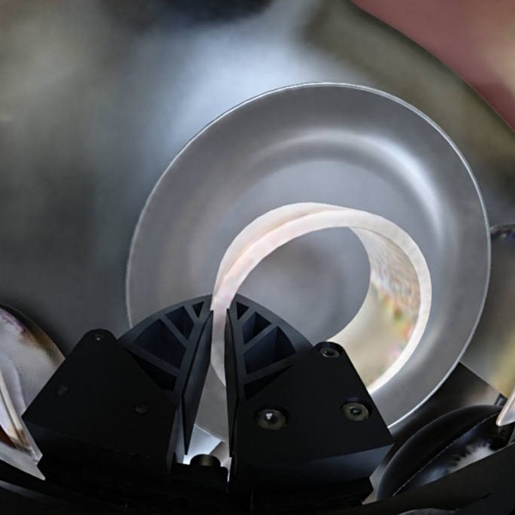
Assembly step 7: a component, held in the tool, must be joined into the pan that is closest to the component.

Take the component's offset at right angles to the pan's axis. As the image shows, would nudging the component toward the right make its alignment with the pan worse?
No

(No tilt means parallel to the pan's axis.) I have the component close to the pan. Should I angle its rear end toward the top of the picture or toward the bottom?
Top

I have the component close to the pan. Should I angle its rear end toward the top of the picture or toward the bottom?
Top

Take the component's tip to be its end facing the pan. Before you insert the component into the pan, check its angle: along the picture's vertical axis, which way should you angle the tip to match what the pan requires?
Down

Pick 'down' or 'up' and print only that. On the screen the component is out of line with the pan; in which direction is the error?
up

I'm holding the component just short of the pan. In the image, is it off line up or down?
up

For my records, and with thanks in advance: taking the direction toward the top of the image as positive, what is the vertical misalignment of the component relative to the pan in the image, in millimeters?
+11.2 mm
